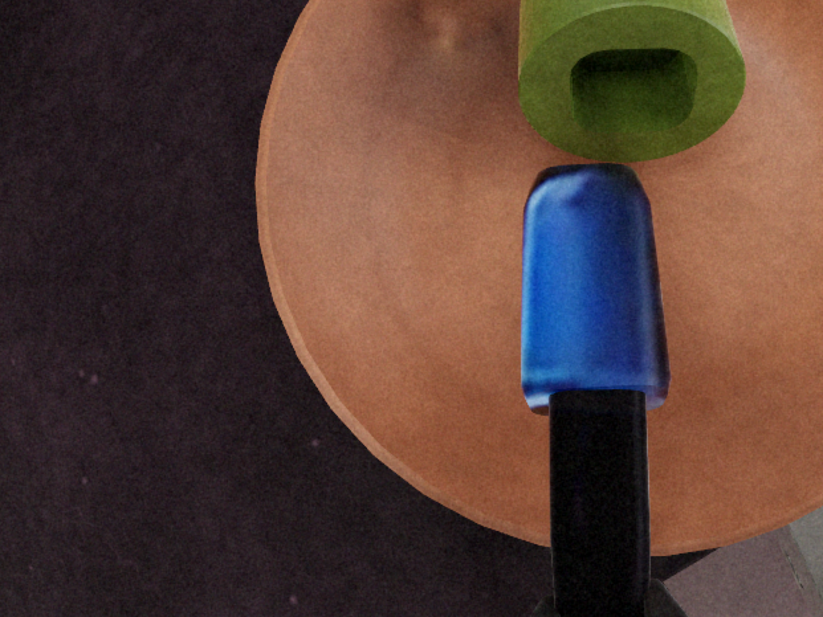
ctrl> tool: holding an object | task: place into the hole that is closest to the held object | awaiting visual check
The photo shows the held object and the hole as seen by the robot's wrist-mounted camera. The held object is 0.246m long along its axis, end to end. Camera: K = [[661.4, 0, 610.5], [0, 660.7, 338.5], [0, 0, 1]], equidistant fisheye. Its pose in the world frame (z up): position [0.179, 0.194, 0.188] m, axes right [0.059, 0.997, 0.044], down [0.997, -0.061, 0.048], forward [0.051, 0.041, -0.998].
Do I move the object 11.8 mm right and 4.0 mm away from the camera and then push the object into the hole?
No. Tilt the object's tail end 6° toward the camera, pivoting on its leading end. Then make that move, and push it straight in.
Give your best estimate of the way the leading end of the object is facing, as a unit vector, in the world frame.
[-0.94, 0.01, -0.35]
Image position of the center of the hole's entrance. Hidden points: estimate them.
[633, 93]
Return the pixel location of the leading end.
[585, 183]
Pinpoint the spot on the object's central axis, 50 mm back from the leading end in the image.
[599, 440]
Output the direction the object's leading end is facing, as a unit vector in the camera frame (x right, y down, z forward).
[-0.06, -0.95, 0.30]
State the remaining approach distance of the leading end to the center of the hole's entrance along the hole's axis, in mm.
27.4 mm
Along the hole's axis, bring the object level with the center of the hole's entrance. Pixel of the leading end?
[579, 85]
